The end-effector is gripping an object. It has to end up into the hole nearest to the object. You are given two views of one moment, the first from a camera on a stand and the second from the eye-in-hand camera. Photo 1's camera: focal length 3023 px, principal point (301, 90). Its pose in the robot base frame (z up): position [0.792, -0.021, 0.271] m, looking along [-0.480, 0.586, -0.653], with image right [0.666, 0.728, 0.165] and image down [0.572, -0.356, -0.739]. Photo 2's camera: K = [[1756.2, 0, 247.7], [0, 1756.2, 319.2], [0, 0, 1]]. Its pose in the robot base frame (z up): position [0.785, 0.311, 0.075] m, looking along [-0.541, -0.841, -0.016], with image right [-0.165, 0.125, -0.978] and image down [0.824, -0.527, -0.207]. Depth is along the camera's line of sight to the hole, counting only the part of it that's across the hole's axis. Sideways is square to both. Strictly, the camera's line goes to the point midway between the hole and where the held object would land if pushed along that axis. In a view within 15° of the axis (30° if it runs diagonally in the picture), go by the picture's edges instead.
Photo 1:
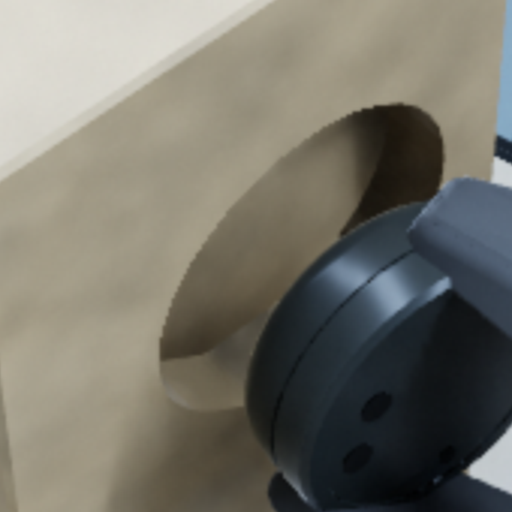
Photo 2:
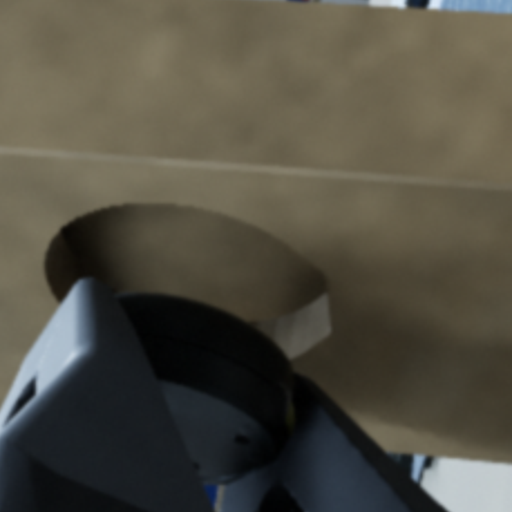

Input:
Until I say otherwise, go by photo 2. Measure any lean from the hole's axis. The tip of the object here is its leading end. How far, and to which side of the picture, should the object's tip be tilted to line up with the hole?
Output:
2° to the left

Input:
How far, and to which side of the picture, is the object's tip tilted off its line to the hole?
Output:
2° to the right

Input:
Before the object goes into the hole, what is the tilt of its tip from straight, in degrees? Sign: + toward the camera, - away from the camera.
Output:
+6°

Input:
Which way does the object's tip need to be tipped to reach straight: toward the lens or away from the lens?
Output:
Away from the lens, by 6°.

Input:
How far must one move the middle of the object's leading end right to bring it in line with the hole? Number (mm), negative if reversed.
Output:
-0.4
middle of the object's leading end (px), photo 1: (353, 306)
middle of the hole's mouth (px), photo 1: (305, 262)
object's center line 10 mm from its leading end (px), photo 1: (421, 376)
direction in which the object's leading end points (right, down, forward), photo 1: [-0.59, -0.58, 0.56]
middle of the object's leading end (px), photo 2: (182, 336)
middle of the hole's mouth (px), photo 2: (189, 292)
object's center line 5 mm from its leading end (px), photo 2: (173, 373)
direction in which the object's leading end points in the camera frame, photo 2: [0.21, -0.87, 0.45]
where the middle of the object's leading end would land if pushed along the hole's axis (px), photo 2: (192, 292)
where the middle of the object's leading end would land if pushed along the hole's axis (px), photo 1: (306, 264)
